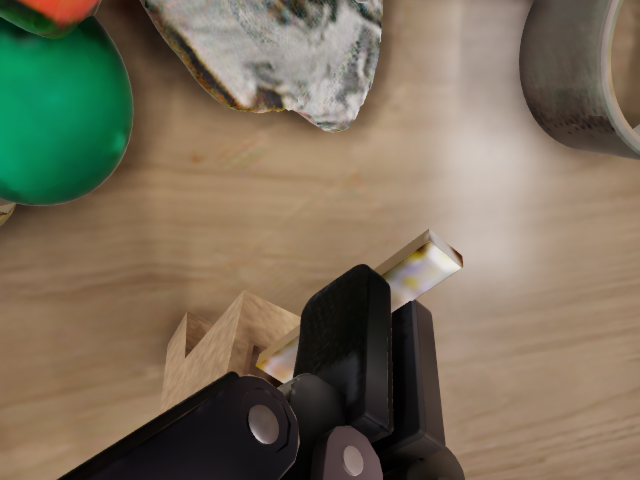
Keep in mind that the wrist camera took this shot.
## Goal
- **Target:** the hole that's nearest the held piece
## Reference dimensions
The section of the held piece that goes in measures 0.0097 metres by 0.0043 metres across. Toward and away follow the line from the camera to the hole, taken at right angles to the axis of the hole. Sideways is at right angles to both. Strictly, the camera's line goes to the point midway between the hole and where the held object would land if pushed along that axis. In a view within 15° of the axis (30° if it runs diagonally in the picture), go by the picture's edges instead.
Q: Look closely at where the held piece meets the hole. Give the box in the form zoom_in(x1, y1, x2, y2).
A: zoom_in(210, 310, 340, 440)
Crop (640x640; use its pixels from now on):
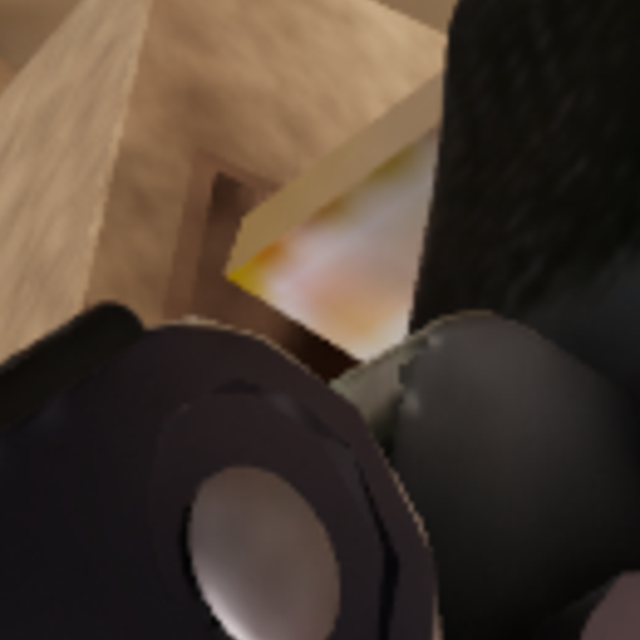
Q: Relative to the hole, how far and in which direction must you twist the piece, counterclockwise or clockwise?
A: Twist it 9° counterclockwise.
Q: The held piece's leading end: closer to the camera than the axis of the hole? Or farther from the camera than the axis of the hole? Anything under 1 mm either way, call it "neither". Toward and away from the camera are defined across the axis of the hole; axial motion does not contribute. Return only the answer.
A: Closer
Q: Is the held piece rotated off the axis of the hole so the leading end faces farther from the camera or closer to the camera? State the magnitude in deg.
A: 4° closer
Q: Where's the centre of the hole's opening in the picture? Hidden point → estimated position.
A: [324, 298]
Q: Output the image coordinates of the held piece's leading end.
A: [302, 297]
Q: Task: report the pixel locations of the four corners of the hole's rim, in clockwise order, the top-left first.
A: [215, 170], [450, 276], [435, 428], [187, 321]
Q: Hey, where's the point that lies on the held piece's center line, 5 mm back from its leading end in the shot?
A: [362, 254]
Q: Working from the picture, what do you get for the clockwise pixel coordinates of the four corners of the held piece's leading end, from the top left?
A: [243, 216], [379, 315], [361, 378], [222, 278]
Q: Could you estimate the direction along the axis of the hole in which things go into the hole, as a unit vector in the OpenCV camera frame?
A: [-0.56, 0.61, 0.56]
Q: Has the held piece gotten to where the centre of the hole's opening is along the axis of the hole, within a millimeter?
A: No
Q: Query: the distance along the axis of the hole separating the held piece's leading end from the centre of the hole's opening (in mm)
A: 3.7
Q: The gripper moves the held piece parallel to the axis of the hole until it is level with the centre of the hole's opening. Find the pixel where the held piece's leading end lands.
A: [266, 330]
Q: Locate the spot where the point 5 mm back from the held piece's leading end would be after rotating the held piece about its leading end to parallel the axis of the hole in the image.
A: [352, 250]
